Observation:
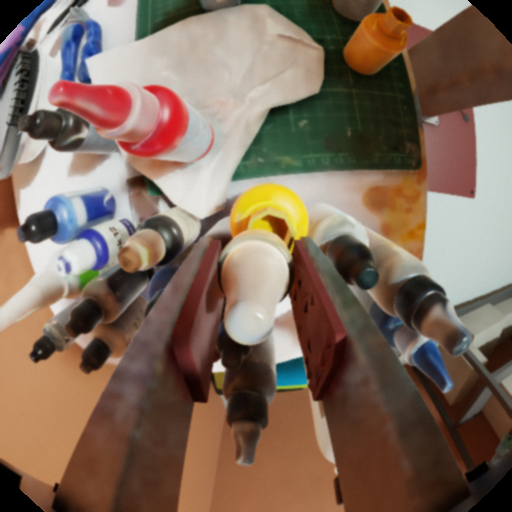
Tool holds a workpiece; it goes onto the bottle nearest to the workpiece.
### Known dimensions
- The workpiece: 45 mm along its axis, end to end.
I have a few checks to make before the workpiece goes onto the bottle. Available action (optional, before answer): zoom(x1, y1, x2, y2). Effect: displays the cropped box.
zoom(130, 140, 420, 430)
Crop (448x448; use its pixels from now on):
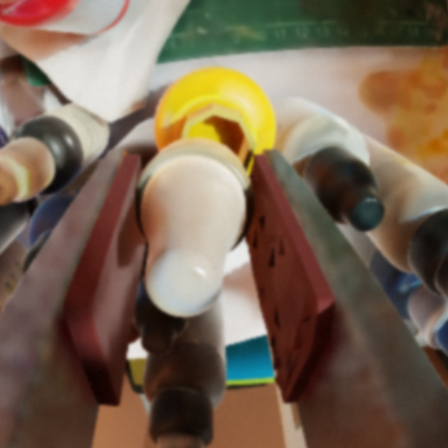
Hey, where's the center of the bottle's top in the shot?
(216, 147)
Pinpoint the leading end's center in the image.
(196, 189)
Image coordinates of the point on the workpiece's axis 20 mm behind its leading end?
(192, 213)
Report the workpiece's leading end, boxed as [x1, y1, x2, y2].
[145, 137, 247, 237]
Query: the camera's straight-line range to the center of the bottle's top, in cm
7.9 cm
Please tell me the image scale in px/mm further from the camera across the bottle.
4.3
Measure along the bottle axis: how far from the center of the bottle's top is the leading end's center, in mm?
Can't tell exactly from nearly end-on: about 0 to 11 mm. A look from the side would help.
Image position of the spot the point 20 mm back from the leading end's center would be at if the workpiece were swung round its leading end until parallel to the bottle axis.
(191, 232)
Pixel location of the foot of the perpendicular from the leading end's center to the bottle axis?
(216, 153)
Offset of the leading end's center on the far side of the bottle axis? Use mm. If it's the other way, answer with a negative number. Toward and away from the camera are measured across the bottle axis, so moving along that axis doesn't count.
8.3
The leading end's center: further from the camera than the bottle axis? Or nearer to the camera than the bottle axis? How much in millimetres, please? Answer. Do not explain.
8.3 mm further
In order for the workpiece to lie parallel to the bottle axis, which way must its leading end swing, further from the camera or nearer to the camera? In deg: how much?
9 degrees nearer
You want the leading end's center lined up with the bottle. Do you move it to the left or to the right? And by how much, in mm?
4.2 mm right
